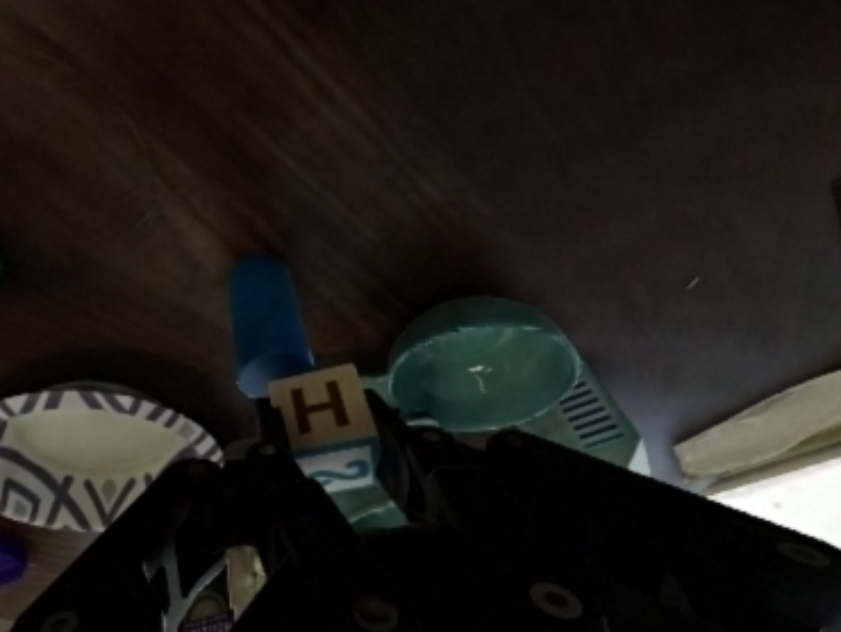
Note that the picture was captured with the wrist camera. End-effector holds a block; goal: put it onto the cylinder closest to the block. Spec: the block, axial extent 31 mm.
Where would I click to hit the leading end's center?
(314, 396)
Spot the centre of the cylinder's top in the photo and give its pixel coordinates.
(276, 378)
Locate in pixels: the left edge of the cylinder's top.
(238, 386)
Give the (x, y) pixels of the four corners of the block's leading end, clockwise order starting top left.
(265, 380), (353, 360), (358, 411), (281, 427)
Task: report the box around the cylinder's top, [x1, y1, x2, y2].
[238, 351, 315, 402]
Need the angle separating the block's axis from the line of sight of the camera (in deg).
53°
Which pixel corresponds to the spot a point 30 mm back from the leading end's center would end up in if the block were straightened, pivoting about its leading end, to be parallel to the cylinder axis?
(333, 470)
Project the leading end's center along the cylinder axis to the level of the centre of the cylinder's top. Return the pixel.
(310, 379)
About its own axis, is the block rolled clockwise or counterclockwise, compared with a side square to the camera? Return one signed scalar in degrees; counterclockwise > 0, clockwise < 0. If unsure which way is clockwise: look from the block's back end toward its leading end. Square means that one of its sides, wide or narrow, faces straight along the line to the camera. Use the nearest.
-1
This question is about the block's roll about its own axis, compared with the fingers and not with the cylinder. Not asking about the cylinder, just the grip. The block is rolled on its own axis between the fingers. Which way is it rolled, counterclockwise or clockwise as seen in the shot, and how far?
Counterclockwise, 12°
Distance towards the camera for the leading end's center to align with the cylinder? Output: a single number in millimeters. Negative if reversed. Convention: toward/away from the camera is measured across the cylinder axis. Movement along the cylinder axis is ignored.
5
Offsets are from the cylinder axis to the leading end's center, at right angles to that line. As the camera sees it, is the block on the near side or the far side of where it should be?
the far side
